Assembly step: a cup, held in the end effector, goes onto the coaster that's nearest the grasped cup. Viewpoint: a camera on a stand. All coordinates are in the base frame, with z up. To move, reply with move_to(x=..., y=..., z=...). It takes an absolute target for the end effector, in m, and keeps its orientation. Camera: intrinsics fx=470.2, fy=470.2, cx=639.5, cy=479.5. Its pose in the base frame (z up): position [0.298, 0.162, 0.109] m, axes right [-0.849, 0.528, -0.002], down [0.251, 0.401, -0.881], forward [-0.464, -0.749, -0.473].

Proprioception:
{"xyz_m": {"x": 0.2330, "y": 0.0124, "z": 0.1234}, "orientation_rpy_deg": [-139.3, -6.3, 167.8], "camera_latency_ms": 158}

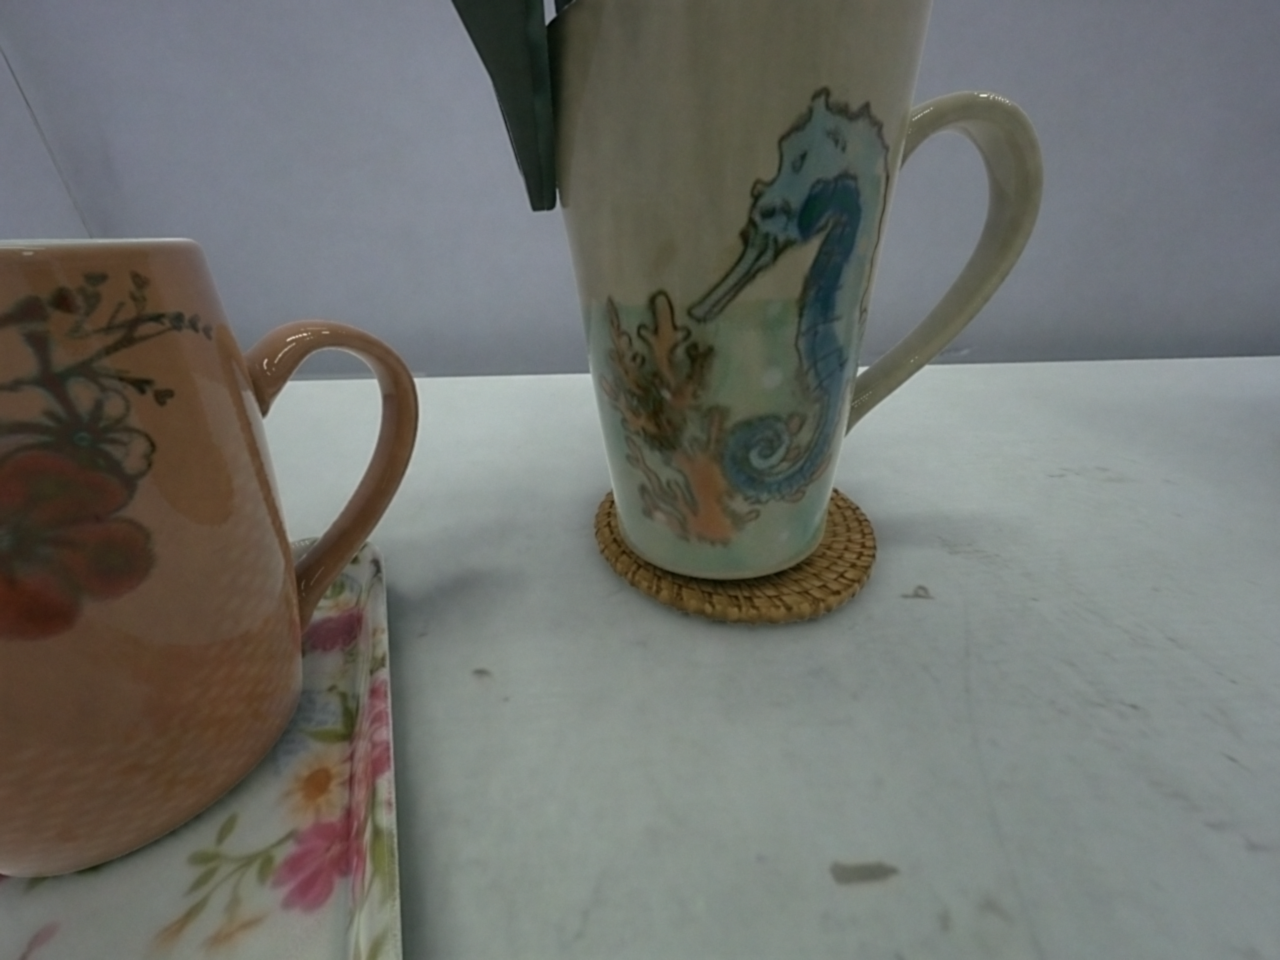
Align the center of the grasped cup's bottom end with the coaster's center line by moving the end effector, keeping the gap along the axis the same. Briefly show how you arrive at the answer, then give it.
Now at {"x": 0.2330, "y": 0.0124, "z": 0.1234}
Move by {"x": -0.0110, "y": -0.0030, "z": 0.0000}
x: 0.2330 - 0.0110 = 0.2220
y: 0.0124 - 0.0030 = 0.0094
z: 0.1234 + 0.0000 = 0.1234
Answer: move_to(x=0.2220, y=0.0094, z=0.1234)
